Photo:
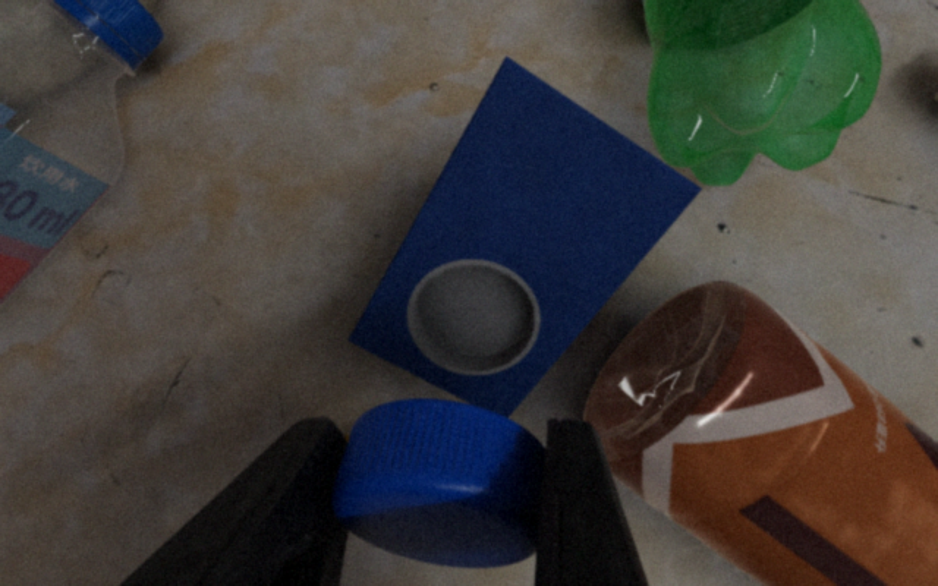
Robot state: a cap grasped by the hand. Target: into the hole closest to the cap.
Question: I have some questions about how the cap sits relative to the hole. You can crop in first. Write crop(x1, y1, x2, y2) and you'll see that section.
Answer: crop(250, 146, 690, 586)
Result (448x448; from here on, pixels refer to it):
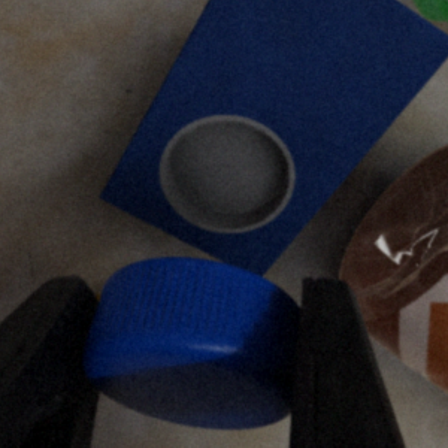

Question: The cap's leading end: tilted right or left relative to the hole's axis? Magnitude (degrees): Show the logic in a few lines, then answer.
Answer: Leading end at [202, 314]
10 mm back along its center line: [188, 386]
If it were straight, that would be at [193, 374]
The difference has a component of 3.1 px left
At about 7.74 px/mm, that's 3.1 / 7.74 = 0.4 mm
Its tail end leans asin(0.4 / 10) = 2° that way, so its leading end points right
Answer: right, 2°

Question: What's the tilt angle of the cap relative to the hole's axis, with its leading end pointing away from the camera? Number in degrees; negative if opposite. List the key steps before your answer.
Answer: Leading end at [202, 314]
10 mm back along its center line: [188, 386]
If it were straight, that would be at [193, 374]
The difference has a component of 15.3 px farther from the camera
At about 5.17 px/mm, that's 15.3 / 5.17 = 3.0 mm
Its tail end leans asin(3.0 / 10) = 17° that way, so its leading end points closer to the camera
Answer: -17

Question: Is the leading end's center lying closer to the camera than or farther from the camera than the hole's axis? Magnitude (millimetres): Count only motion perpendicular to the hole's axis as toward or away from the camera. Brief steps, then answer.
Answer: Leading end at [202, 314], hole at [226, 178]
Gap along the axis ≈ 48.0 mm
Pushed straight in, it lands at [224, 161]
Its miss has a component of 15.8 px closer to the camera
Scale that way ≈ 3.62 px/mm
Offset = 15.8 / 3.62 = 4.4 mm
Answer: closer, 4.4 mm
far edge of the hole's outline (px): [219, 228]
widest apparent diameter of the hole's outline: 124 px
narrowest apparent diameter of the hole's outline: 107 px
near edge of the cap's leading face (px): [207, 258]
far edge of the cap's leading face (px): [198, 356]
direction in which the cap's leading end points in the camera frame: [0.14, -0.68, 0.72]
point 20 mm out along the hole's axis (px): [220, 226]
